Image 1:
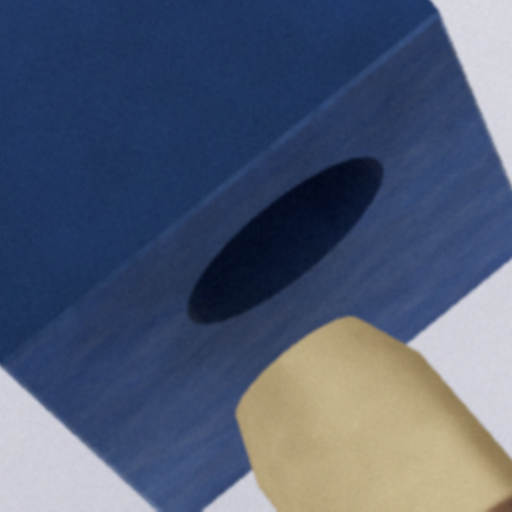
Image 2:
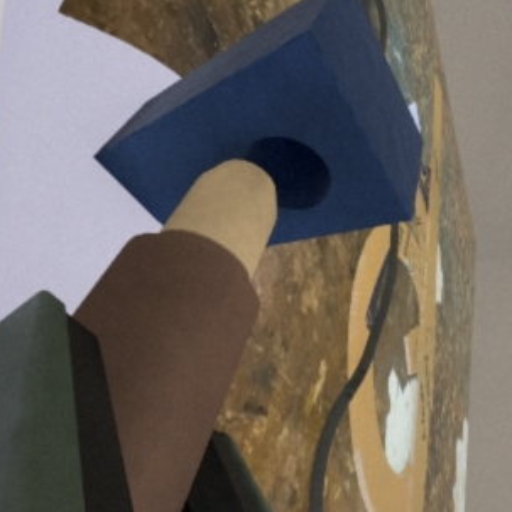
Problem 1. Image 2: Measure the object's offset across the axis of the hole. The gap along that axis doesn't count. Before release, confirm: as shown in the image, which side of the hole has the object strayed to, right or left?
Left
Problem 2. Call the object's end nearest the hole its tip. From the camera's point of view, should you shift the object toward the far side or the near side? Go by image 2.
The far side
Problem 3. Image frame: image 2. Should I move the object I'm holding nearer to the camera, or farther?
I should move it farther.
